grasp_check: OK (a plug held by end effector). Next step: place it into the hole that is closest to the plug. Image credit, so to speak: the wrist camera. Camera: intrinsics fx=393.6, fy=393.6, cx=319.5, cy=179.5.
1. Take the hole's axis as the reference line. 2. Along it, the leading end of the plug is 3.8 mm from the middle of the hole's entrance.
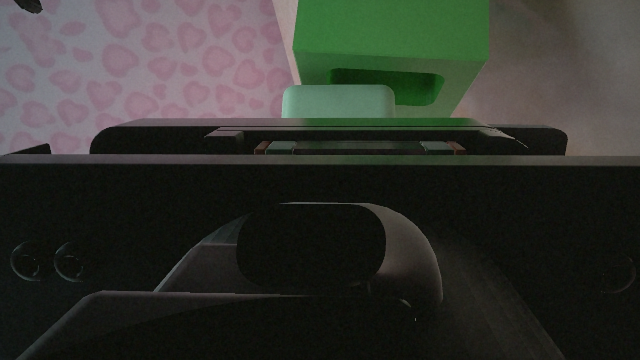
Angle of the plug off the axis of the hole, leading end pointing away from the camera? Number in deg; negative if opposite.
6

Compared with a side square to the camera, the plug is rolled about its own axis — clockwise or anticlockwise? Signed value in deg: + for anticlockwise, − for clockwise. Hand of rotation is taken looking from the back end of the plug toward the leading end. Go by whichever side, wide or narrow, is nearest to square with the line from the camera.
1

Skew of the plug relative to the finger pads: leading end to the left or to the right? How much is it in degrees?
0°

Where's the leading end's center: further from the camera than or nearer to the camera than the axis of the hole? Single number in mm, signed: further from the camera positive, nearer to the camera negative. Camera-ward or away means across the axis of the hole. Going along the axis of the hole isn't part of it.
4.8

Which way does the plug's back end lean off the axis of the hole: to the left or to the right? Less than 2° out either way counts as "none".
Right

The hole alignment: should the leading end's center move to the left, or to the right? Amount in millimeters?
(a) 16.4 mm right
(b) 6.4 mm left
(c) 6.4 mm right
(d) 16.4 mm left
a

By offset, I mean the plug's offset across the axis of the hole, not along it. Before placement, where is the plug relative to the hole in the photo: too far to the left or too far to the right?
It's too far to the left.

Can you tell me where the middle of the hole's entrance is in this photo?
(382, 88)

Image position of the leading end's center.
(338, 100)

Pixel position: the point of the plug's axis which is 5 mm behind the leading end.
(338, 111)

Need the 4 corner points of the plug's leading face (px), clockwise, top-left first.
(283, 82), (394, 81), (386, 116), (291, 116)

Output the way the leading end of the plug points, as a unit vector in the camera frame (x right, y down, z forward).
[0.03, -0.94, 0.33]

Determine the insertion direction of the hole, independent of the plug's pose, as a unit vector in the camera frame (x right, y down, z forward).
[0.10, -0.97, 0.22]

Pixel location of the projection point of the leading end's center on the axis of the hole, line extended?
(381, 98)

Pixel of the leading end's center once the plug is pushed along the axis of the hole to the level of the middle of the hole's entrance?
(339, 91)

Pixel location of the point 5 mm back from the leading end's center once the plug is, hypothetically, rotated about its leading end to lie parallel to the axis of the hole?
(337, 112)
